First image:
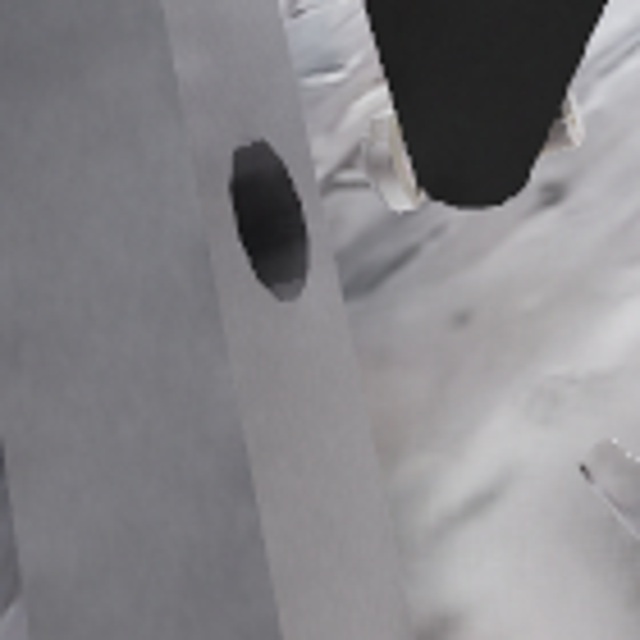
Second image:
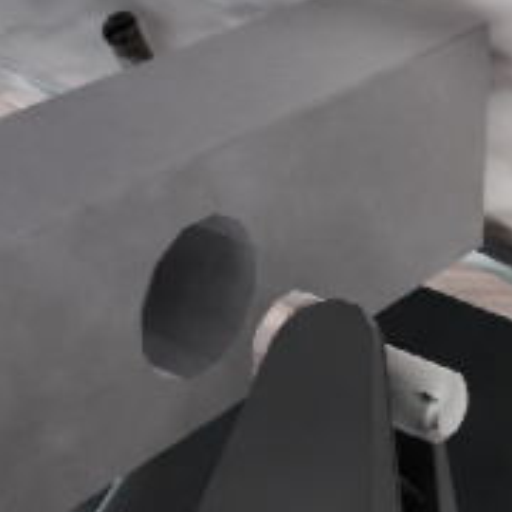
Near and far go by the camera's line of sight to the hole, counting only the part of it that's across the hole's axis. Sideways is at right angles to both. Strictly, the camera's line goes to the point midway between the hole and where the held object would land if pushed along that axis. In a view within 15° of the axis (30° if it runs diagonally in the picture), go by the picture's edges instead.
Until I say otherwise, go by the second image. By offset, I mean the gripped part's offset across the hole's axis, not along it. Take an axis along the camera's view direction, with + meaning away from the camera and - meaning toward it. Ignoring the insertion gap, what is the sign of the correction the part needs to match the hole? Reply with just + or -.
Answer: +
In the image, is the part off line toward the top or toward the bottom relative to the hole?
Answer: Toward the bottom
